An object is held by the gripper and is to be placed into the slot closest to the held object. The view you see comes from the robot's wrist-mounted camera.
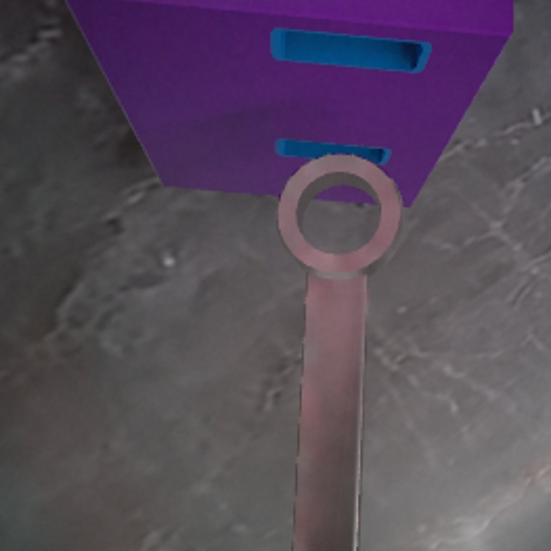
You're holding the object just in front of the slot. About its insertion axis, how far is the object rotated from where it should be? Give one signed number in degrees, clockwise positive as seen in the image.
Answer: -8.6°
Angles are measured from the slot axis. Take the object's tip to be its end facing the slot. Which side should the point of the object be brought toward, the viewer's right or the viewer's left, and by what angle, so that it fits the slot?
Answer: The viewer's right, 1.8°
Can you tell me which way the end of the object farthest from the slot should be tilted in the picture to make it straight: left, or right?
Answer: Left
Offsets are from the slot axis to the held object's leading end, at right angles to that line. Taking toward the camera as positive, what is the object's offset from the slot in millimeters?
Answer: -1.8 mm
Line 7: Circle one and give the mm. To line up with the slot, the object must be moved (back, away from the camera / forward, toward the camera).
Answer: Forward, toward the camera, 1.8 mm
